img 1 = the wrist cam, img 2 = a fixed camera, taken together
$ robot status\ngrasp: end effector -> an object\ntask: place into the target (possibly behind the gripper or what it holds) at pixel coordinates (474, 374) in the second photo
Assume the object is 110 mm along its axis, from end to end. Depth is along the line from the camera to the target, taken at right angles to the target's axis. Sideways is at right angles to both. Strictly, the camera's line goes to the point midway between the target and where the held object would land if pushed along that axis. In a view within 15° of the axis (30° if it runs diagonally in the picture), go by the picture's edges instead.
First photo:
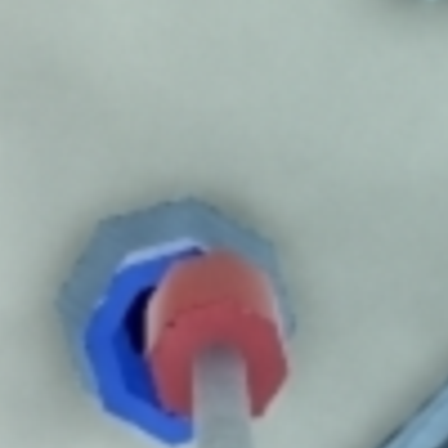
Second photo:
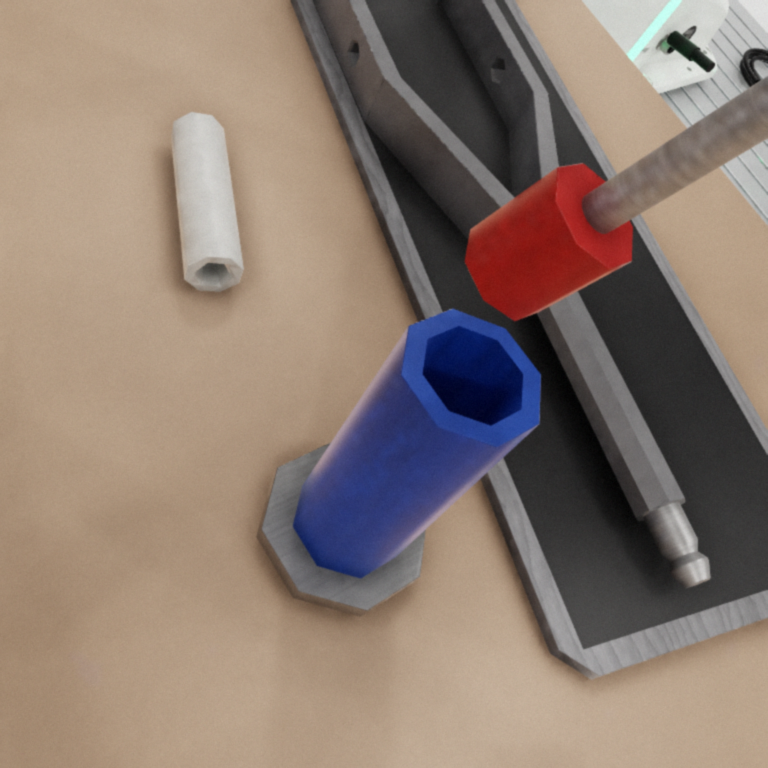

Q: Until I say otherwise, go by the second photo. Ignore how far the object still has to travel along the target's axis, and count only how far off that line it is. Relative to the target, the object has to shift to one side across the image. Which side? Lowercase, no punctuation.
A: right
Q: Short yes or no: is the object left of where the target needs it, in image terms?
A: Yes
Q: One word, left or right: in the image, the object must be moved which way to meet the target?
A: right
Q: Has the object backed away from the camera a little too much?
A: Yes
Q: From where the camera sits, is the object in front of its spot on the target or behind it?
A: behind
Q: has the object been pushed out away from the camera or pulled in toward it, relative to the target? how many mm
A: pushed out away from the camera, 2.7 mm
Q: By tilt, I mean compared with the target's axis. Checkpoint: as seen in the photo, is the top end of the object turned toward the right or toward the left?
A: right
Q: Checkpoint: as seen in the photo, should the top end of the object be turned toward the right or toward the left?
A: left
